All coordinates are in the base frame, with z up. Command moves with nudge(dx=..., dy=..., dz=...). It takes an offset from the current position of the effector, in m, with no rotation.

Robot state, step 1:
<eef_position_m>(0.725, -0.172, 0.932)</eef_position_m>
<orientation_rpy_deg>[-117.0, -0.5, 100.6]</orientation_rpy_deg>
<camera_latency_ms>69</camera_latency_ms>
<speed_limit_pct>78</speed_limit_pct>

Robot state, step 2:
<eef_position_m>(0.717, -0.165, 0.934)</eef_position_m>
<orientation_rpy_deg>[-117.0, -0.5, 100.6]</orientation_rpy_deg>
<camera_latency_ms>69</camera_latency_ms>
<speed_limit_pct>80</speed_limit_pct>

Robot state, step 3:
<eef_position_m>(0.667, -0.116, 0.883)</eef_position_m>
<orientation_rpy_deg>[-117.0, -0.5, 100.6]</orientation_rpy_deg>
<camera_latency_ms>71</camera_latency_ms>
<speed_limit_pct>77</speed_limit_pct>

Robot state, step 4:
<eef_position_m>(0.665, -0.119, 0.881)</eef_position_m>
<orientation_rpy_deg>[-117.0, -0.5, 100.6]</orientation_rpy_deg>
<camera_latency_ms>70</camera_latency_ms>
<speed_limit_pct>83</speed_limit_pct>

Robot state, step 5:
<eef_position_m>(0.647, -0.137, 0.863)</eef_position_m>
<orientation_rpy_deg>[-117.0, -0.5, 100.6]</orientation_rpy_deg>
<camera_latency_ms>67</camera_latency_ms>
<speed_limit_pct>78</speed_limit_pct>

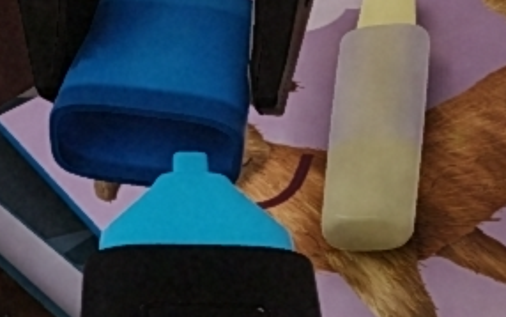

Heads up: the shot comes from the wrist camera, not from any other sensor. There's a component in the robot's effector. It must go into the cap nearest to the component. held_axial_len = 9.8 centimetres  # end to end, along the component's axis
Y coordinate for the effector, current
-0.137 m

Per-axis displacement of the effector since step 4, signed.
(-0.018, -0.018, -0.018)

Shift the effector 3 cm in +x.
nudge(dx=0.030, dy=0.000, dz=0.000)
